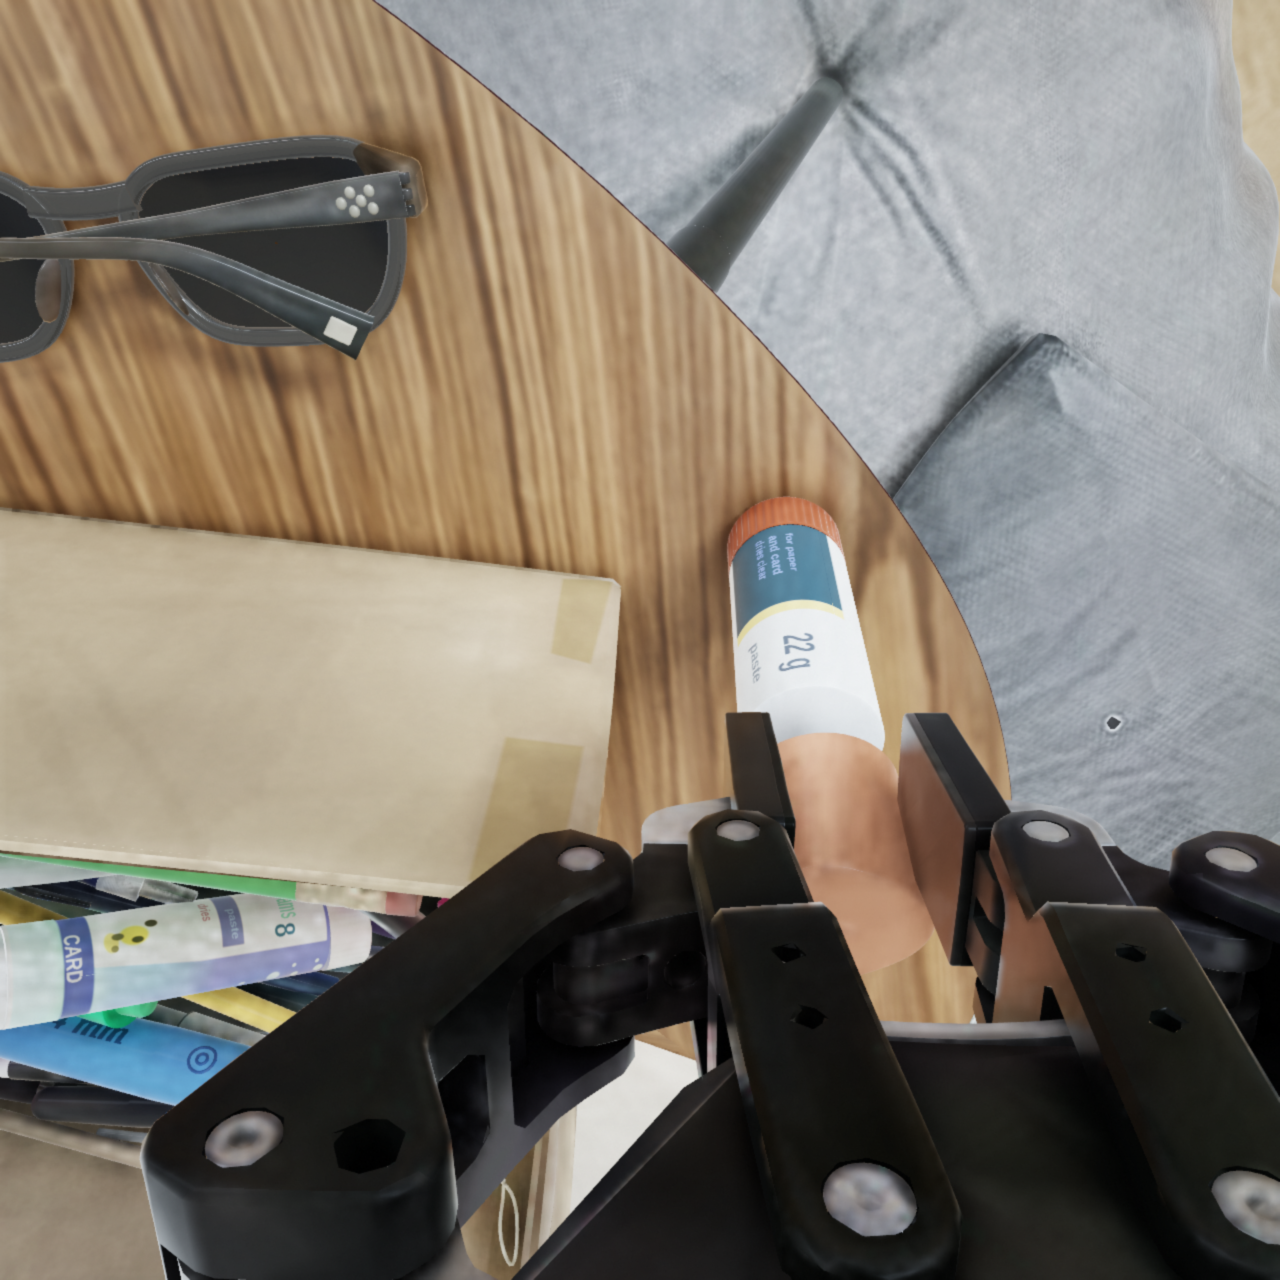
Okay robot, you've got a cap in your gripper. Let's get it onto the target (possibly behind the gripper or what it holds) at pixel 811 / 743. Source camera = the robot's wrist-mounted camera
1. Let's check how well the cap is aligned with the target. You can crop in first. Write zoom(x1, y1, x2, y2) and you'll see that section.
zoom(590, 570, 1050, 1030)
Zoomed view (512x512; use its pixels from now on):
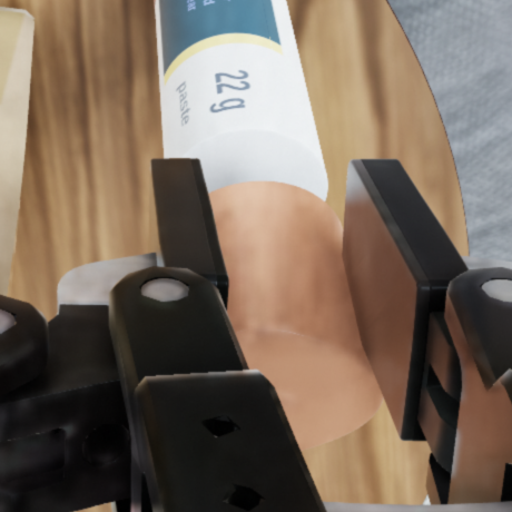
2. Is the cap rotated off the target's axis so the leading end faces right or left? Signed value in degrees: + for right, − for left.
-1
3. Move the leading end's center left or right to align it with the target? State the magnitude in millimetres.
0.0 mm
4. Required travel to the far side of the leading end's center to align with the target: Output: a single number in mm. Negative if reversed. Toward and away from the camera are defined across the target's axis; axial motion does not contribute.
+1.9
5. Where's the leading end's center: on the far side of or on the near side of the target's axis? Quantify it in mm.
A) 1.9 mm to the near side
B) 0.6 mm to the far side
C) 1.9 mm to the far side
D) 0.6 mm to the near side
A
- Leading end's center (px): [254, 247]
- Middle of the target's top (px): [246, 192]
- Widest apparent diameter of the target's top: 161 px
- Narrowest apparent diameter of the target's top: 121 px
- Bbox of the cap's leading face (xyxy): [165, 179, 344, 310]
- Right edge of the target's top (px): [328, 182]
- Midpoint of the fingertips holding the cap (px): [268, 220]
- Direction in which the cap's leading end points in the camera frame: [0.02, -0.57, 0.82]
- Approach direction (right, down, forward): [0.04, -0.58, 0.82]
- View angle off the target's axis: 41 degrees
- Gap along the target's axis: 15.3 mm
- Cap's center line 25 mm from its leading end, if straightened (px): [272, 372]
